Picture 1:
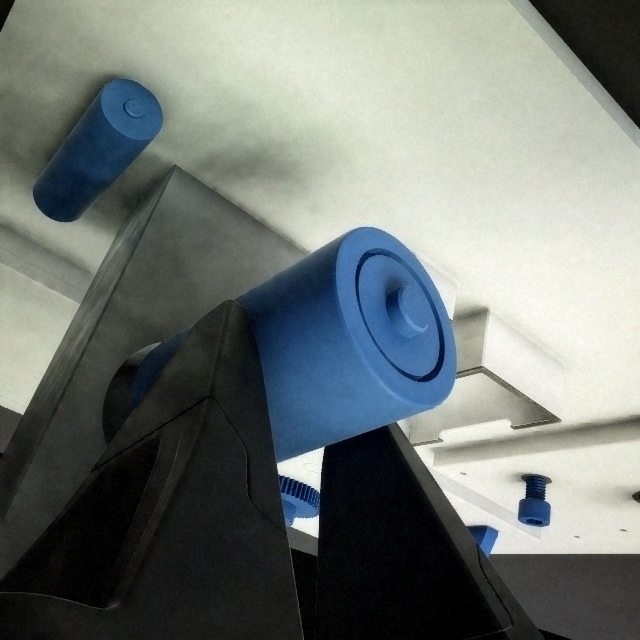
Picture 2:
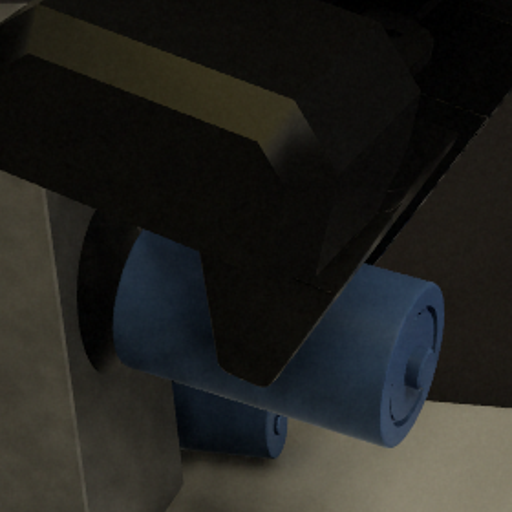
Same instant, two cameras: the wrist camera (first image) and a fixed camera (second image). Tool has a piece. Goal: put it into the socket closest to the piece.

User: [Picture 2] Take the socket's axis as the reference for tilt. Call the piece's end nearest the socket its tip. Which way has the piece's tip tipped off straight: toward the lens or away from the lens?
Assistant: Away from the lens, by 2°.
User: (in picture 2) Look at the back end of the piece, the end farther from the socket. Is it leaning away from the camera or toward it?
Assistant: Toward it
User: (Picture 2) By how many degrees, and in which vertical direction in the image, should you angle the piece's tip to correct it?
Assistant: 12° down
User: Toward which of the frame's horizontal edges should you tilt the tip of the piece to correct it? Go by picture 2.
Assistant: Toward the bottom edge
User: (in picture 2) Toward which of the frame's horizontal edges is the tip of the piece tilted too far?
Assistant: Toward the top edge
